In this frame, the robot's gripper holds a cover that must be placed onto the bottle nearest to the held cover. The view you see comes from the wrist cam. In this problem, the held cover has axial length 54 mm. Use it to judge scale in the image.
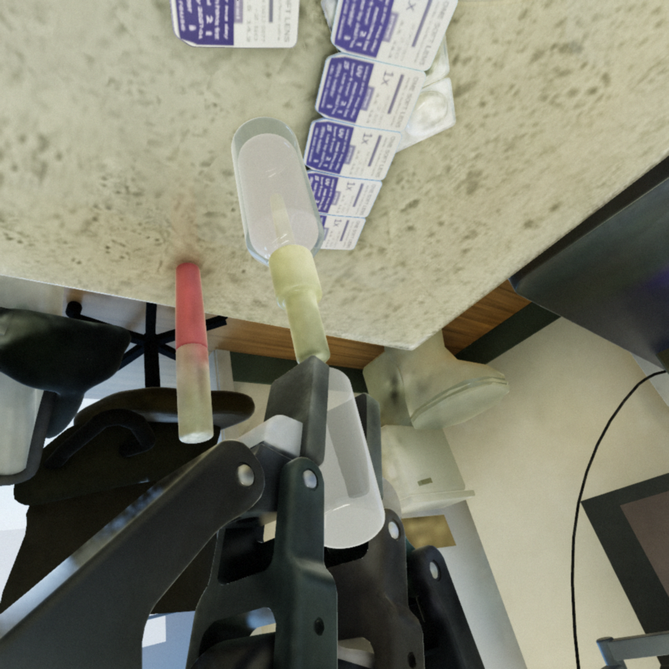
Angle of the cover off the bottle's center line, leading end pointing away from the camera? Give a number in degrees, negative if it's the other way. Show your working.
If it were straight, the cover would be seen about 66° from end-on
It's seen about 40° from end-on
Its rear end leans 66 - 40 = 26° towards the camera, so its leading end points away from the camera
So: 26
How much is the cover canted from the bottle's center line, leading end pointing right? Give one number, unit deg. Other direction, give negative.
2
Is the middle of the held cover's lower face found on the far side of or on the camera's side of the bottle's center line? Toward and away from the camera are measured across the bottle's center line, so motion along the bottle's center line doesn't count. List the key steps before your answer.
Leading end at (321, 390), bottle at (314, 360)
Gap along the axis ≈ 9.2 mm
Pushed straight on, it lands at (316, 367)
Its miss has a component of 8.3 px away from the camera
Scale that way ≈ 1.3 px/mm
Offset = 8.3 / 1.3 = 6.4 mm
So: Far side
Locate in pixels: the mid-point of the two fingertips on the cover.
(325, 391)
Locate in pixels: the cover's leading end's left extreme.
(291, 396)
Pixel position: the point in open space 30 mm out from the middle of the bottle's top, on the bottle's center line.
(332, 441)
